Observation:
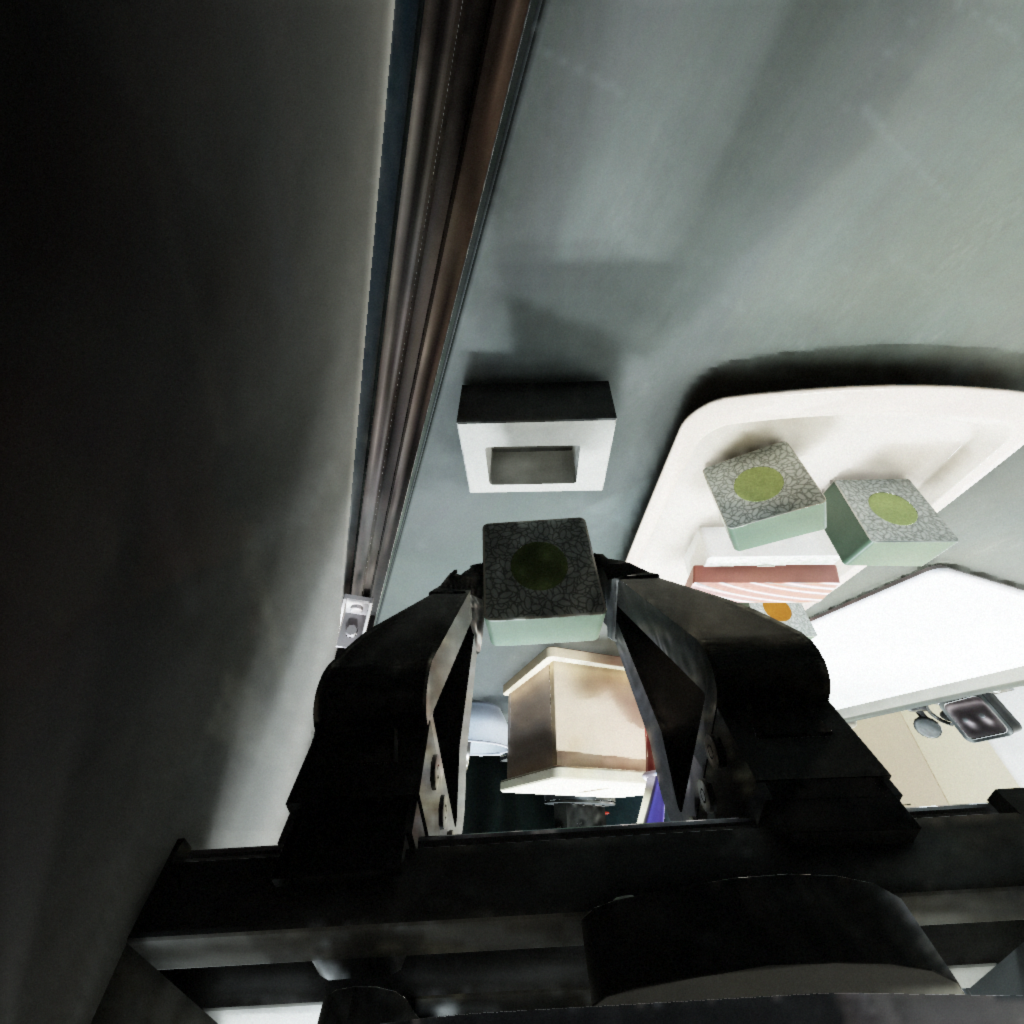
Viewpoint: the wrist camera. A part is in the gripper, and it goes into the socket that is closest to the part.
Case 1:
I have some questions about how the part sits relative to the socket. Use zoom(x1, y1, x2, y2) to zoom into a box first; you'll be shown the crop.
zoom(370, 380, 660, 670)
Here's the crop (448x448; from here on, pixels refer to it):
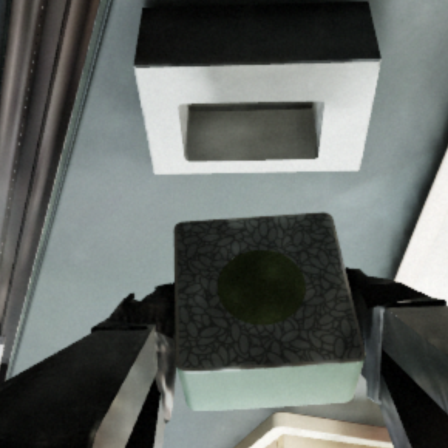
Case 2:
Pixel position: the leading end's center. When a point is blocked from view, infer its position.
[253, 240]
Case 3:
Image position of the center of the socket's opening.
[251, 133]
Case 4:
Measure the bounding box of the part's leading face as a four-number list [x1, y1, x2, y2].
[173, 209, 331, 267]
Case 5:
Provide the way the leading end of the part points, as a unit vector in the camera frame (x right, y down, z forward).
[-0.04, -0.79, 0.62]
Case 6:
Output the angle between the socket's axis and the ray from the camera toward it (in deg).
45
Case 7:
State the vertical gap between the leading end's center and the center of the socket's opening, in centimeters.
3.4
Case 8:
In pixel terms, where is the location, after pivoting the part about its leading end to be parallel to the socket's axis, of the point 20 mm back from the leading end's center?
[254, 313]
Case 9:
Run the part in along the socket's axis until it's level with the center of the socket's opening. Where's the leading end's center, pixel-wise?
[250, 139]
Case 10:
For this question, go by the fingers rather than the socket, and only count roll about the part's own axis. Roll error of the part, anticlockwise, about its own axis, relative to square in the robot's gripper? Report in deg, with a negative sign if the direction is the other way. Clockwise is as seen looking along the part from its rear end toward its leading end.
1
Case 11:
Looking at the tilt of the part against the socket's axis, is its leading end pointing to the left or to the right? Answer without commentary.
left
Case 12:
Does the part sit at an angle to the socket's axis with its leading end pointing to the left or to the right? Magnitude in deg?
3° left
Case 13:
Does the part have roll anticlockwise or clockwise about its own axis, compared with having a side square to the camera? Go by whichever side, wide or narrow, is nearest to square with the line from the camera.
clockwise
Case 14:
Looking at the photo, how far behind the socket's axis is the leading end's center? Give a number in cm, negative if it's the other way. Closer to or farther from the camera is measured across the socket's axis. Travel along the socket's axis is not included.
0.2
